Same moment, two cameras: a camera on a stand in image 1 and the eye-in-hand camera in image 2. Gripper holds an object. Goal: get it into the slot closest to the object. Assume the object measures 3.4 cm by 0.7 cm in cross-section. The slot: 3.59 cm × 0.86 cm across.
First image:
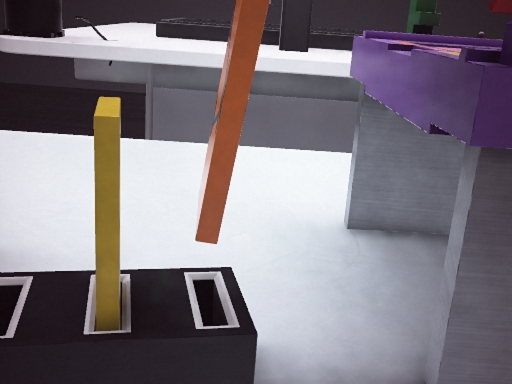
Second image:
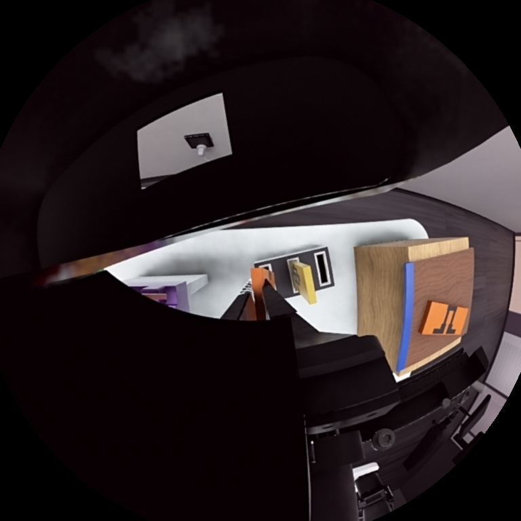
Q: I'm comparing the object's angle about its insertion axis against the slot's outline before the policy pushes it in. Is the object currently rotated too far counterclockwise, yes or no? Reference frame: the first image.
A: No.
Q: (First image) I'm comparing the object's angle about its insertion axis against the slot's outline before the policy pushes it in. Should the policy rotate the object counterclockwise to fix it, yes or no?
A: Yes.
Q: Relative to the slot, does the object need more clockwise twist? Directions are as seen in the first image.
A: No.
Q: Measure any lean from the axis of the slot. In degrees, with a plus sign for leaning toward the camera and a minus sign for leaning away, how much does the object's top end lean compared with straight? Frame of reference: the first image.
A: +9°
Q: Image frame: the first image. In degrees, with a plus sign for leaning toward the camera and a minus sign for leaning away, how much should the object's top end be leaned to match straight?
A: -9°
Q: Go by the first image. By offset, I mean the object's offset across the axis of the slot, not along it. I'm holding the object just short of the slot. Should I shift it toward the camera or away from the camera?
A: I should shift it toward the camera.
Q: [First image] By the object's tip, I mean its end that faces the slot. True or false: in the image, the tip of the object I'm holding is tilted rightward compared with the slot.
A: False
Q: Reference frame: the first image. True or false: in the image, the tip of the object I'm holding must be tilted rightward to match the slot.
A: True
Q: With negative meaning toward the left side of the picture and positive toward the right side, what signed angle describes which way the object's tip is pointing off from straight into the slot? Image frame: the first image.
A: -8°
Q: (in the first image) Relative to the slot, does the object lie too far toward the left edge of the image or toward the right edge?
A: It lies too far toward the left edge.
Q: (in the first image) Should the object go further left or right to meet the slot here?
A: right
